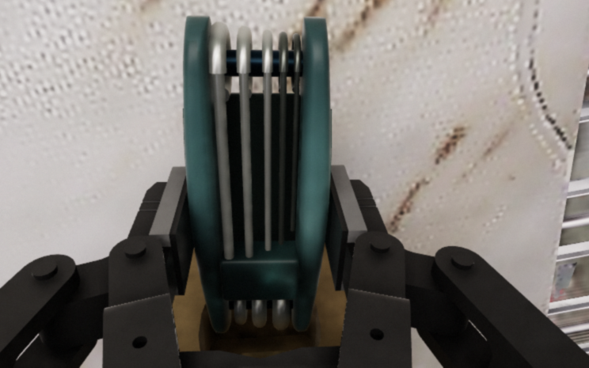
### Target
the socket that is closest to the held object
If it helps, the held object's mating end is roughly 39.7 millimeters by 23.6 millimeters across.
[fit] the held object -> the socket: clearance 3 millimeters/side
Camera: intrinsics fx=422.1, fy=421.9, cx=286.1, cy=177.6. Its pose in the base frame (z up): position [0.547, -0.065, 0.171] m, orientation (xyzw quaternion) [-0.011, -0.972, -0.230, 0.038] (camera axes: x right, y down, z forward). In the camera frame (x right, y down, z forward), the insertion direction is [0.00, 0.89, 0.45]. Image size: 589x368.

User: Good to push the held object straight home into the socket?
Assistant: No. Swing the held object's tail end 5° farther from the camera, pivoting on its leading end. Turn it 2° counterclockwise, as seen from its tail end. Then slide it straight in.

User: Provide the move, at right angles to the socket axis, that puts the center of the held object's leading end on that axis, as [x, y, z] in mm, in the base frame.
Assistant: [0.6, 0.0, -0.3]

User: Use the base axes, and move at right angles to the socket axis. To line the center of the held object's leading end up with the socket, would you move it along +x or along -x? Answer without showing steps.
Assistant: +x

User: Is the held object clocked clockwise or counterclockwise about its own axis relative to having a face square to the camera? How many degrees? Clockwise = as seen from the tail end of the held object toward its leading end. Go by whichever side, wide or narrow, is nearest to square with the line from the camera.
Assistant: Clockwise, 1°

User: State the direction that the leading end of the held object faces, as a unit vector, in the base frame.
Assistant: [0.02, 1.00, -0.09]

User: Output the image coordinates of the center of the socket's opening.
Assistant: (259,320)

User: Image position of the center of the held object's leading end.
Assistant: (261,320)

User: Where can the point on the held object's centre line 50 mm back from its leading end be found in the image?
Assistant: (260,215)

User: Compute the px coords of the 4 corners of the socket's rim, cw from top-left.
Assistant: (203,297), (313,291), (324,347), (195,356)

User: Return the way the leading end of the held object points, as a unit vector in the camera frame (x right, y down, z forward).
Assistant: [-0.02, 0.85, 0.52]

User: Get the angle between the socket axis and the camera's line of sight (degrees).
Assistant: 45°

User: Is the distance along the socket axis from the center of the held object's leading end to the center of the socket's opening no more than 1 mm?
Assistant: Yes

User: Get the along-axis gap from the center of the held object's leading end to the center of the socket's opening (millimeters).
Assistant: 0 mm

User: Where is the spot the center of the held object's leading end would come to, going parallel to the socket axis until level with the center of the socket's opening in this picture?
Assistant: (261,321)
